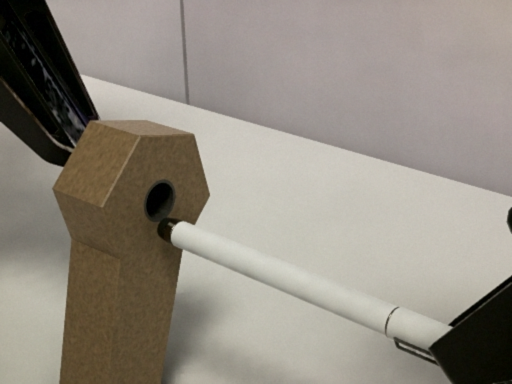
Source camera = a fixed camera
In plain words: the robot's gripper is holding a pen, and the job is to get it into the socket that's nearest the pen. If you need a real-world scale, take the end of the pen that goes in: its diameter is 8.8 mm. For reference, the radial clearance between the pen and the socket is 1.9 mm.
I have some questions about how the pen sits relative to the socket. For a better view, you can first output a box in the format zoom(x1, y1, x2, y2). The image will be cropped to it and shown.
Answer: zoom(140, 160, 270, 290)
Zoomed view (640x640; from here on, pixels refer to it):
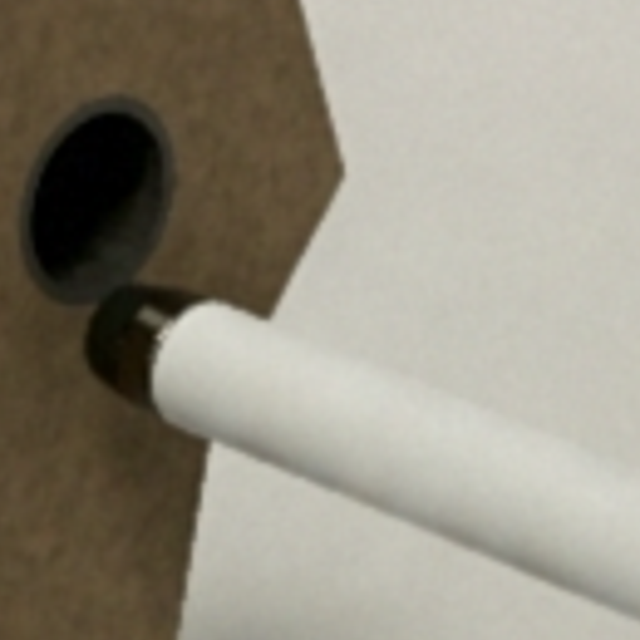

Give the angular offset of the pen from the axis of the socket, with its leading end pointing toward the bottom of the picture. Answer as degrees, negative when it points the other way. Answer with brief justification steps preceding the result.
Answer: Leading end at [103, 325]
30 mm back along its center line: [432, 461]
If it were straight, that would be at [438, 452]
The difference has a component of 10.0 px toward the bottom of the picture
At about 15.85 px/mm, that's 10.0 / 15.85 = 0.6 mm
Its back end leans asin(0.6 / 30) = 1° that way, so its leading end points toward the top of the picture
So: -1
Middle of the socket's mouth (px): [98, 201]
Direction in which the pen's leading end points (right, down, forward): [-0.76, -0.27, 0.60]
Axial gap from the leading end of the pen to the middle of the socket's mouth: 3.4 mm
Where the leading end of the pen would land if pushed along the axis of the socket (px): [68, 311]
